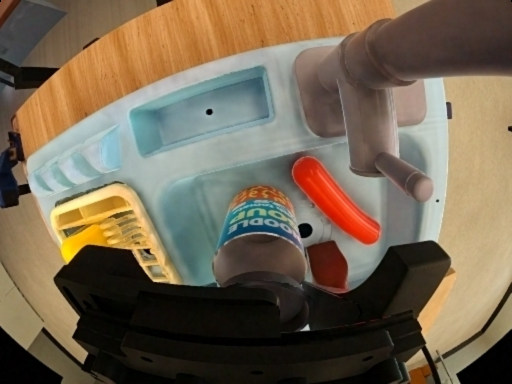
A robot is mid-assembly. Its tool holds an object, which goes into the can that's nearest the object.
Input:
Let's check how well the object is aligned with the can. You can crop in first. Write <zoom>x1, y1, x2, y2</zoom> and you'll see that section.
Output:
<zoom>180, 170, 370, 360</zoom>
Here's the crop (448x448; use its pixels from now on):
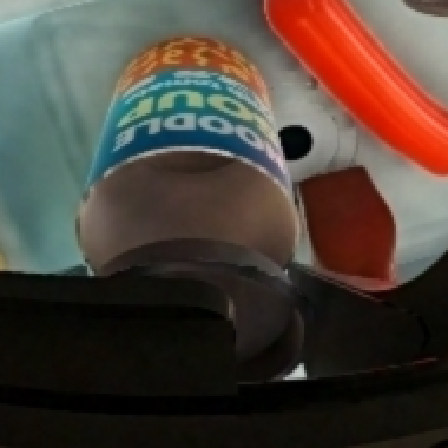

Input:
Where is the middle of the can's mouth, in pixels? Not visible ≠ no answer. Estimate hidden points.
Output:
(188, 241)

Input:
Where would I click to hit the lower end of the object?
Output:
(189, 314)

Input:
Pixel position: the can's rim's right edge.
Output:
(296, 240)

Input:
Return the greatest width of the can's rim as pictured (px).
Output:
217

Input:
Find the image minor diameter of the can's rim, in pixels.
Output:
160

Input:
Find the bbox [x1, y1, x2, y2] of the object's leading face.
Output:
[82, 238, 295, 369]

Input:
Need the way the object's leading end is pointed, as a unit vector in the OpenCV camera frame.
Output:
[0.00, -0.37, 0.93]

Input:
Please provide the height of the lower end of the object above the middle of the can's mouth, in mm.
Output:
12.1

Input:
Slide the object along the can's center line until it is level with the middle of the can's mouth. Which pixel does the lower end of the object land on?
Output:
(189, 283)

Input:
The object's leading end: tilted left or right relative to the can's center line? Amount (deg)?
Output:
2 deg left

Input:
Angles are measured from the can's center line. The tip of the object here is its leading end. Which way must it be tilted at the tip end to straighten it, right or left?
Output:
right

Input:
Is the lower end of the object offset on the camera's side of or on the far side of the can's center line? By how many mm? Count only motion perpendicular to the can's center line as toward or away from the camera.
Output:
17.2 mm to the far side

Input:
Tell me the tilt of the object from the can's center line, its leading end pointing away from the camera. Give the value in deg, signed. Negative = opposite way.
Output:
-1

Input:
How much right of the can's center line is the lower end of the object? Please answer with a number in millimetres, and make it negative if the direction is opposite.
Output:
0.8

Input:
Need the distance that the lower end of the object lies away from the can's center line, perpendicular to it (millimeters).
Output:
17.2

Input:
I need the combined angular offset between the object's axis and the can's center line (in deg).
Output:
2
